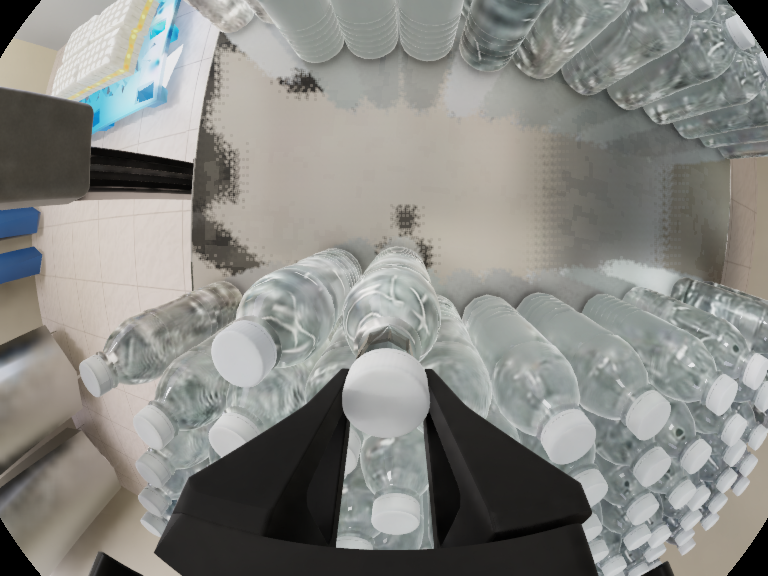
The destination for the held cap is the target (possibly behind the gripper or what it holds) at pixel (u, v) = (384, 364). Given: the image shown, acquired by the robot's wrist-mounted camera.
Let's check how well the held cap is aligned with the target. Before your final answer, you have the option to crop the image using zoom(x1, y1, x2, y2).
zoom(340, 270, 490, 420)
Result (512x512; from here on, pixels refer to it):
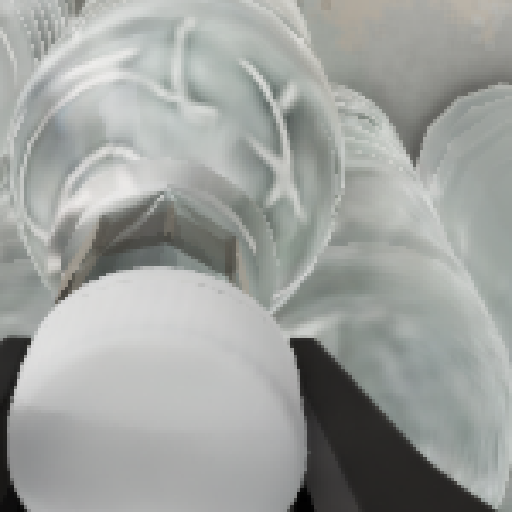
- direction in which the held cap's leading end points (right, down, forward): [0.05, -0.23, 0.97]
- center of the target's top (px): (153, 323)
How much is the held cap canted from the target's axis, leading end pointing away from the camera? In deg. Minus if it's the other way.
0
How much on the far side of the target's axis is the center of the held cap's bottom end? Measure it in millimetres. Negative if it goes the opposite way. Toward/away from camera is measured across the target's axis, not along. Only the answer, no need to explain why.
0.3
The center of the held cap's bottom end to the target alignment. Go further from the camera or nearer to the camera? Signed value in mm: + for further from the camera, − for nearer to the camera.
-0.3
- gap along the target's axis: 13.9 mm
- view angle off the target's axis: 27°
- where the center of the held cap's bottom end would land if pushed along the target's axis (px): (168, 327)
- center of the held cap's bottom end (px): (160, 388)
